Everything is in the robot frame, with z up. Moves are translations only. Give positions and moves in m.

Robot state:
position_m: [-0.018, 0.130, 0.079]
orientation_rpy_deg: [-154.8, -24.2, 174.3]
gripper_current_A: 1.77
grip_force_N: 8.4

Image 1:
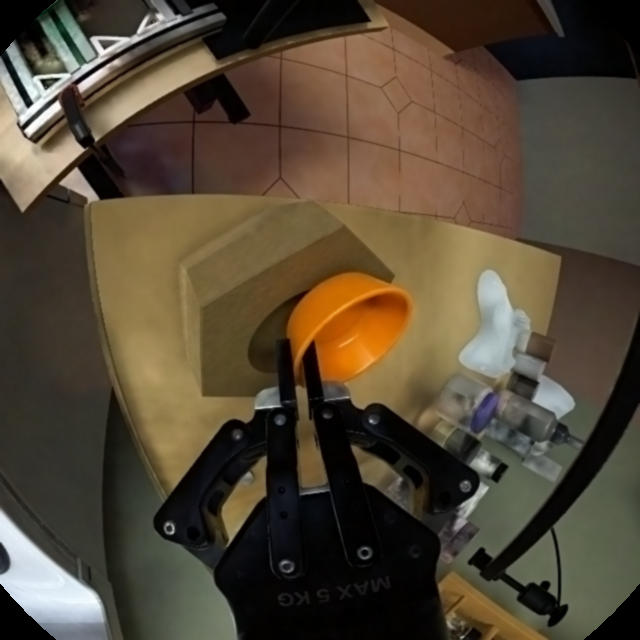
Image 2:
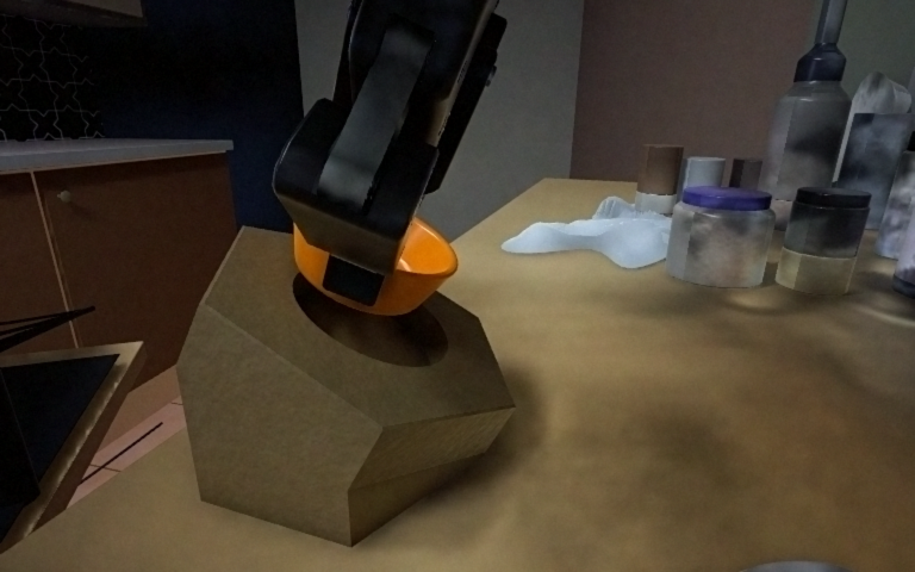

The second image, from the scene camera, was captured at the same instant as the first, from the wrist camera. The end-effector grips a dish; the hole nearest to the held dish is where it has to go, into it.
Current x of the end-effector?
-0.018
